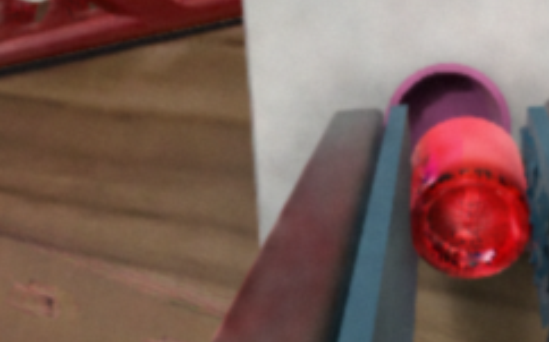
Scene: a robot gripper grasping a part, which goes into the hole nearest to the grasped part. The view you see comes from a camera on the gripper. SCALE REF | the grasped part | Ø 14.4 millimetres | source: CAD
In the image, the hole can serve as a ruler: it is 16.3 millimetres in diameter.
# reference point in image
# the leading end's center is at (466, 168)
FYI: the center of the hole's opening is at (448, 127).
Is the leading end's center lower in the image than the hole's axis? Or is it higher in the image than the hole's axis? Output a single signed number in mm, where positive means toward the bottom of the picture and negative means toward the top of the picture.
4.1

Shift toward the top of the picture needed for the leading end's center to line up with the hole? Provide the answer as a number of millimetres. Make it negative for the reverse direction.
4.1

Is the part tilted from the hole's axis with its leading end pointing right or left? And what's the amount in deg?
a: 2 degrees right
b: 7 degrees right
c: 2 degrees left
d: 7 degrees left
b

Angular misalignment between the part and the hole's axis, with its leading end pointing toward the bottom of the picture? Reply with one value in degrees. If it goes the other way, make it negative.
-16

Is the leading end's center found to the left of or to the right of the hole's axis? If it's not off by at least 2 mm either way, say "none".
none
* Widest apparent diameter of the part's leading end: 111 px
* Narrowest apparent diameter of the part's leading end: 100 px
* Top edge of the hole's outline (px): (448, 71)
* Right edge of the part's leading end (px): (521, 169)
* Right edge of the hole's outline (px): (503, 127)
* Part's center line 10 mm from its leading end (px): (468, 202)
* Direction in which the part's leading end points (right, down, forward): [-0.01, -0.43, 0.90]
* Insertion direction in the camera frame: [-0.13, -0.16, 0.98]
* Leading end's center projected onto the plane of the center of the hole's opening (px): (451, 155)
